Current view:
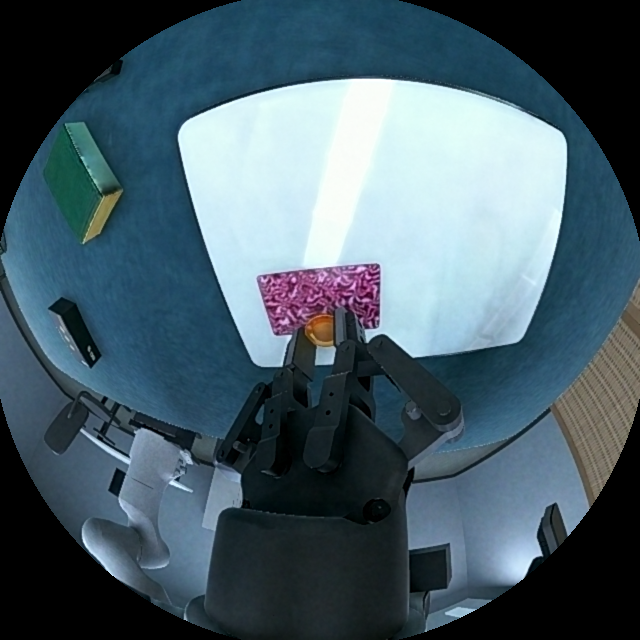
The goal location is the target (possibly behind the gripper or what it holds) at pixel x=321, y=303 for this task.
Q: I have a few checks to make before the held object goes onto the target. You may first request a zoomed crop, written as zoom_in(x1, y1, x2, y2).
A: zoom_in(180, 200, 440, 460)
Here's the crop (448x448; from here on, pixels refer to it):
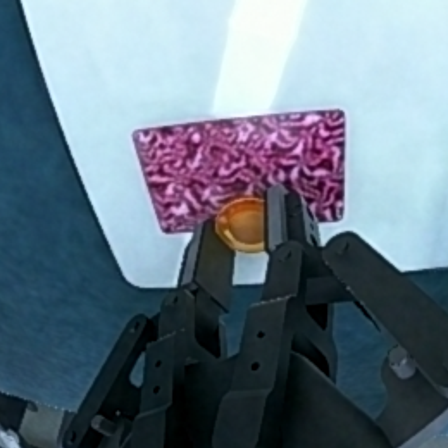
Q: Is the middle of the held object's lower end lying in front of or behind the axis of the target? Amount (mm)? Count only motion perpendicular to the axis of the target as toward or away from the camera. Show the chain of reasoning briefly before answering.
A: Leading end at (251, 221), target at (243, 178)
Gap along the axis ≈ 11.3 mm
Pushed straight on, it lands at (251, 205)
Its miss has a component of 26.4 px away from the viewer
Scale that way ≈ 1.86 px/mm
Offset = 26.4 / 1.86 = 14.2 mm
=> behind, 14.2 mm
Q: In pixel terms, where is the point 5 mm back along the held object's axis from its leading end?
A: (250, 228)
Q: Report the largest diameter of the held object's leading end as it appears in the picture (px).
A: 69 px
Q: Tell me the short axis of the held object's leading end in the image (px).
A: 52 px
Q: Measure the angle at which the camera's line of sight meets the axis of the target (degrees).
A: 33°
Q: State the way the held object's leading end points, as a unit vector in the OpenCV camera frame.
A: [0.05, -0.62, 0.78]
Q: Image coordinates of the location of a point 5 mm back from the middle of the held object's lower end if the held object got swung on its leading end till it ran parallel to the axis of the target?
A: (250, 228)
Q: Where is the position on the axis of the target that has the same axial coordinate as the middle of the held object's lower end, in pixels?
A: (242, 193)
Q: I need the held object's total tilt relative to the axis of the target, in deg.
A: 1°
